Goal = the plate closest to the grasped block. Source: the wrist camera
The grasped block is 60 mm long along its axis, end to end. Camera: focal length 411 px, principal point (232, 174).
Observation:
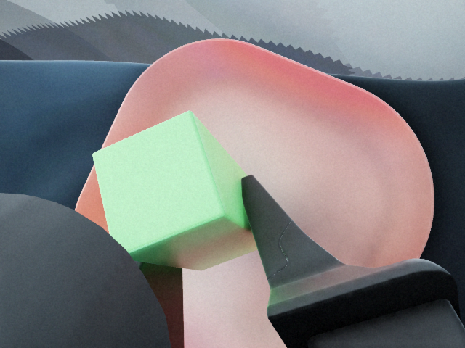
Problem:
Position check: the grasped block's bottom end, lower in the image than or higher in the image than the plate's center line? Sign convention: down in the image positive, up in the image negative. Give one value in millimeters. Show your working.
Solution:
Leading end at (224, 221), plate at (227, 220)
Gap along the axis ≈ 7.5 mm
Pushed straight in, it lands at (230, 220)
Its miss has a component of 0.8 px down in the image
Scale that way ≈ 2.56 px/mm
Offset = 0.8 / 2.56 = 0.3 mm
Answer: +0.3

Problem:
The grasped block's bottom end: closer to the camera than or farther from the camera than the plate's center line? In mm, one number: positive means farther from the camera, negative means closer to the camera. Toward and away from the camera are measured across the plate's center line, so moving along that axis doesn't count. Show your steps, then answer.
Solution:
Leading end at (224, 221), plate at (227, 220)
Gap along the axis ≈ 7.5 mm
Pushed straight in, it lands at (230, 220)
Its miss has a component of 2.9 px closer to the camera
Scale that way ≈ 2.42 px/mm
Offset = 2.9 / 2.42 = 1.2 mm
Answer: -1.2

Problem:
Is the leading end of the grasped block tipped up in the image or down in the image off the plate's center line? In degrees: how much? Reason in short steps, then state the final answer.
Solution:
Leading end at (224, 221)
50 mm back along its center line: (169, 191)
If it were straight, that would be at (161, 231)
The difference has a component of 38.8 px up in the image
At about 3.84 px/mm, that's 38.8 / 3.84 = 10.1 mm
Its back end leans asin(10.1 / 50) = 12° that way, so its leading end points down in the image
Answer: Down, 12 degrees

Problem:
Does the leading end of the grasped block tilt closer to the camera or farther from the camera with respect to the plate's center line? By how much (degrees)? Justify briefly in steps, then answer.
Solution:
Leading end at (224, 221)
50 mm back along its center line: (169, 191)
If it were straight, that would be at (161, 231)
The difference has a component of 11.9 px closer to the camera
At about 3.47 px/mm, that's 11.9 / 3.47 = 3.4 mm
Its back end leans asin(3.4 / 50) = 4° that way, so its leading end points farther from the camera
Answer: Farther, 4 degrees

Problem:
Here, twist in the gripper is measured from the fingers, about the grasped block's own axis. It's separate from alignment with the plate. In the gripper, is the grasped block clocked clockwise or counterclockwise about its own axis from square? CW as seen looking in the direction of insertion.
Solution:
Counterclockwise

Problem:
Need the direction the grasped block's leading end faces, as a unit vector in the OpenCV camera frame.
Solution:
[0.27, 0.27, 0.93]

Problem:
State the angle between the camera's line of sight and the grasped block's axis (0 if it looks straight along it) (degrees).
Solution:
19 degrees

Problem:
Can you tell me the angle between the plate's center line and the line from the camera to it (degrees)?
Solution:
19 degrees

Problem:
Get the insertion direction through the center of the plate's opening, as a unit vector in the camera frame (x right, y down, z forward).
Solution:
[0.31, 0.06, 0.95]

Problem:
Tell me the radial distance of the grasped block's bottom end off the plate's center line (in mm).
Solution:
1.2 mm
